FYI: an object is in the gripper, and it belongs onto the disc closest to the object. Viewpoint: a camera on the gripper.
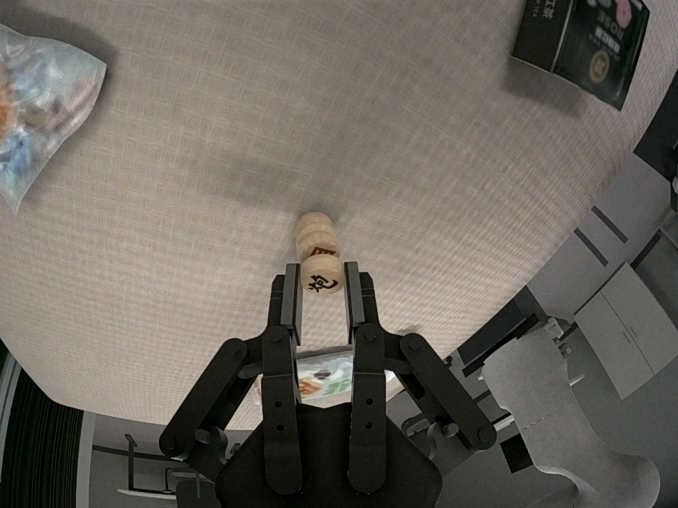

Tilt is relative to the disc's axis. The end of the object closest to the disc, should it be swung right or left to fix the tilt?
It should be swung left.
